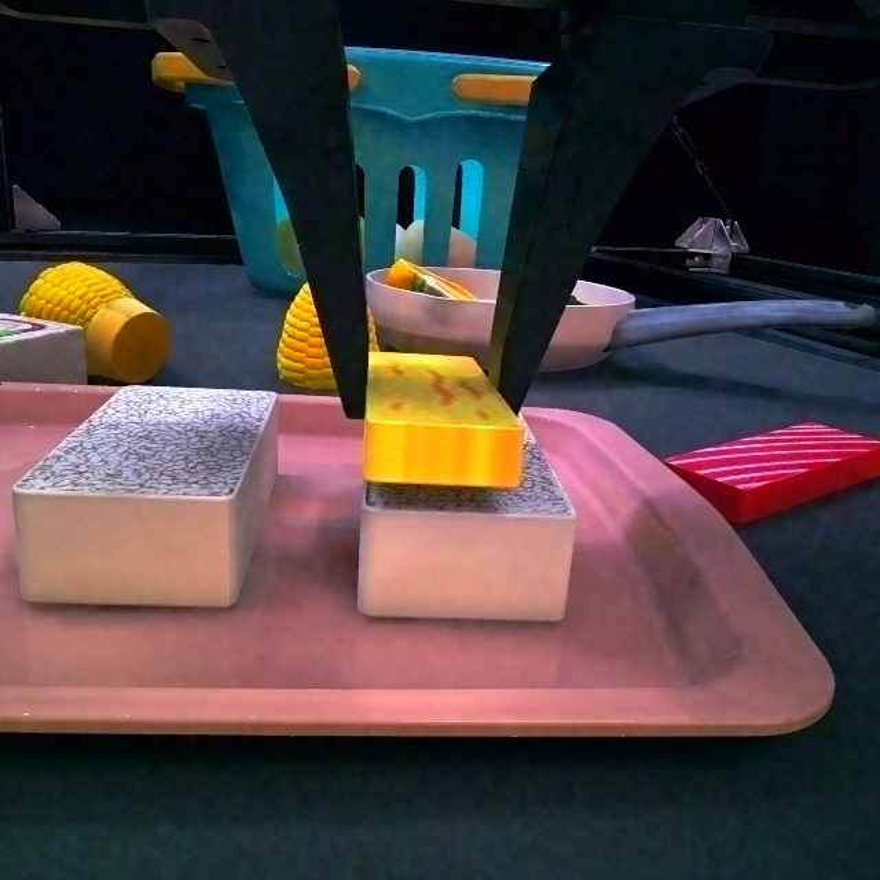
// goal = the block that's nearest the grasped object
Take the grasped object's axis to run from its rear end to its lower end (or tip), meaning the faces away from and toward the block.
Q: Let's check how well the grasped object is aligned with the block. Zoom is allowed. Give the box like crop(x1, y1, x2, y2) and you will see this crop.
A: crop(190, 270, 690, 770)
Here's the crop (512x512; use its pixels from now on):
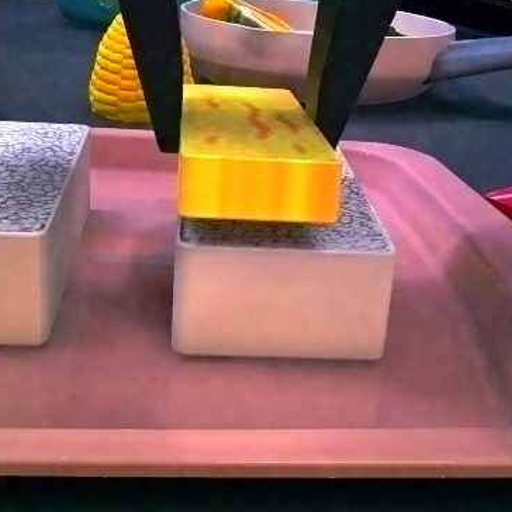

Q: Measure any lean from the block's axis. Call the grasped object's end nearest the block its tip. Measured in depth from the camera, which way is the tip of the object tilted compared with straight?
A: Toward the camera

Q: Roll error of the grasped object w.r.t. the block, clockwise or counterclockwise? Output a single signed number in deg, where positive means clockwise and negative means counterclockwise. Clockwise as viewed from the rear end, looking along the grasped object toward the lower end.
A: -1

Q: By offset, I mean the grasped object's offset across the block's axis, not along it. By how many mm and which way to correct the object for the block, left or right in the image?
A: 6.0 mm right

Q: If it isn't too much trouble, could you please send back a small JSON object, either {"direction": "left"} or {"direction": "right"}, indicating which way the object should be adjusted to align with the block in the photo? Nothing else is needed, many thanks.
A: {"direction": "right"}

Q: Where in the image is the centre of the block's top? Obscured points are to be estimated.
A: (273,179)

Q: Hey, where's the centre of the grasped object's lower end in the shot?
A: (243,166)

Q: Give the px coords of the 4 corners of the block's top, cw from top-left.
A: (183,129), (339,137), (401,251), (173,243)

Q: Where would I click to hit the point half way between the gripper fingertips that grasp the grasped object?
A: (250,151)

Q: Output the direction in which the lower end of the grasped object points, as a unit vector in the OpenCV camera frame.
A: [-0.07, 0.97, 0.24]

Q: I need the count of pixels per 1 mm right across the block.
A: 5.0

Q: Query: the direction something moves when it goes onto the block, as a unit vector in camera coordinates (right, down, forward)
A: [-0.06, 0.95, 0.31]

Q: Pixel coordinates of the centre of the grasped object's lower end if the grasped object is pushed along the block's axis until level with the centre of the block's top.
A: (242,182)
